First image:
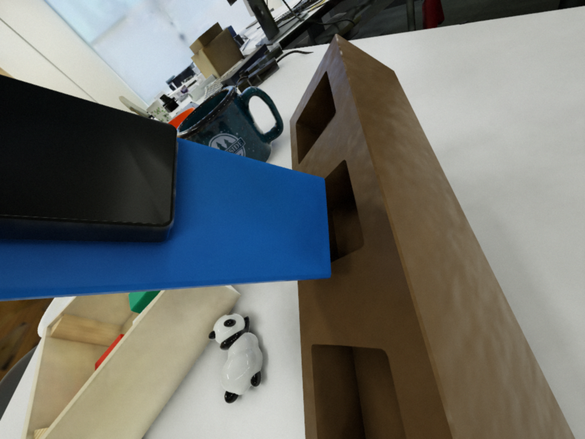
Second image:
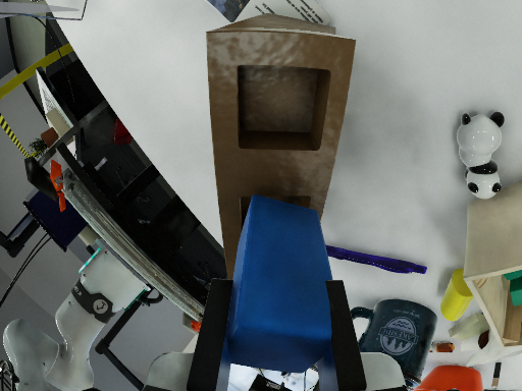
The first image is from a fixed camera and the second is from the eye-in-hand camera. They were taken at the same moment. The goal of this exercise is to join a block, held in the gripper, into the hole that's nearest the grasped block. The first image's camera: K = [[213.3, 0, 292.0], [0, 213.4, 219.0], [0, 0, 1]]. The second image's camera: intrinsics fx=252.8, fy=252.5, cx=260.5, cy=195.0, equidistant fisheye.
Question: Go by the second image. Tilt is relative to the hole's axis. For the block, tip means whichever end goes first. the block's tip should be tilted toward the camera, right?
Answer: yes
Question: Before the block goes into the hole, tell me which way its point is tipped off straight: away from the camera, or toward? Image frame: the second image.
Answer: Away
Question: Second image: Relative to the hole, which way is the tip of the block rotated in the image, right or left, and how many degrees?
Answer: Right, 4 degrees
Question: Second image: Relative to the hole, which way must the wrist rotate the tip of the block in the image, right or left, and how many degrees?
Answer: Left, 4 degrees
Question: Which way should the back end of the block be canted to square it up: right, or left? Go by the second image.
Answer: It should be canted right.
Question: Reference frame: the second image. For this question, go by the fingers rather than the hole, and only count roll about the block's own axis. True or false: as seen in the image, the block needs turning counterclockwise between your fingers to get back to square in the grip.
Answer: True
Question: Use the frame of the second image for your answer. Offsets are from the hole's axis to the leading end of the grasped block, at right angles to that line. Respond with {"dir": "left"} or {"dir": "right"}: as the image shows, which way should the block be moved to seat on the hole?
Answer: {"dir": "left"}
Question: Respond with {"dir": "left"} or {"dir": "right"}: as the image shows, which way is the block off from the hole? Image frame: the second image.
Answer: {"dir": "right"}
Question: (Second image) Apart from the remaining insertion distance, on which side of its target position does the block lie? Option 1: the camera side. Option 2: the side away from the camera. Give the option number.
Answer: 1
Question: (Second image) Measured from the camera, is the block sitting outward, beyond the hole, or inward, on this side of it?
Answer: Inward
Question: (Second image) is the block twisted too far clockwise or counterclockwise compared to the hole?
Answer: clockwise
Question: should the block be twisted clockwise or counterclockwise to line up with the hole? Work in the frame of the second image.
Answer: counterclockwise
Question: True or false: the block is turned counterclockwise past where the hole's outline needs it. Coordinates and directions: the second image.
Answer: False
